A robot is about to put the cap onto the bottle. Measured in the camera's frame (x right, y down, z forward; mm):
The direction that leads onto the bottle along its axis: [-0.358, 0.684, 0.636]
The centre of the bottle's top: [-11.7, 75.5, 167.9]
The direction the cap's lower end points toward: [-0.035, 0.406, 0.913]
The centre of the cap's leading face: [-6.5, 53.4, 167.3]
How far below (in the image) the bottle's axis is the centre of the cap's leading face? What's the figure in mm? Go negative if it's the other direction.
-14.6

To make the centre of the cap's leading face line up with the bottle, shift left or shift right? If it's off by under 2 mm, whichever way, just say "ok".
ok

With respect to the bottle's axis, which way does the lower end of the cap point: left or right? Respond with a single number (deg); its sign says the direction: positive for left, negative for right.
-17

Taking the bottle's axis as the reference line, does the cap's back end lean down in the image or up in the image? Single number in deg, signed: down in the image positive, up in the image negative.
23
